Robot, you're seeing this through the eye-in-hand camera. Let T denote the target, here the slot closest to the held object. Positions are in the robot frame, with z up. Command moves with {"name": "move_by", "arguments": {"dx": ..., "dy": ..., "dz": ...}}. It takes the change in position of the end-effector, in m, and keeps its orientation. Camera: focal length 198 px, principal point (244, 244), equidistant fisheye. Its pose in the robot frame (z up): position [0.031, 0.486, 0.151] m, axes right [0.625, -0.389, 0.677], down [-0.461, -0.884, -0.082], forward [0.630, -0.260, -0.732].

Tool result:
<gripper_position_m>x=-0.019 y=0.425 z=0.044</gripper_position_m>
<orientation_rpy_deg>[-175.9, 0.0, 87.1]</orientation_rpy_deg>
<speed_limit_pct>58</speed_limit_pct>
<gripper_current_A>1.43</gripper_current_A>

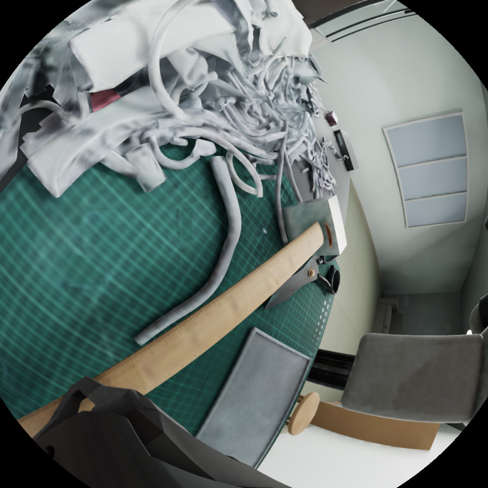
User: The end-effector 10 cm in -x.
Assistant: {"name": "move_by", "arguments": {"dx": -0.100, "dy": 0.000, "dz": 0.000}}
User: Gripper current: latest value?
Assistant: 1.43 A
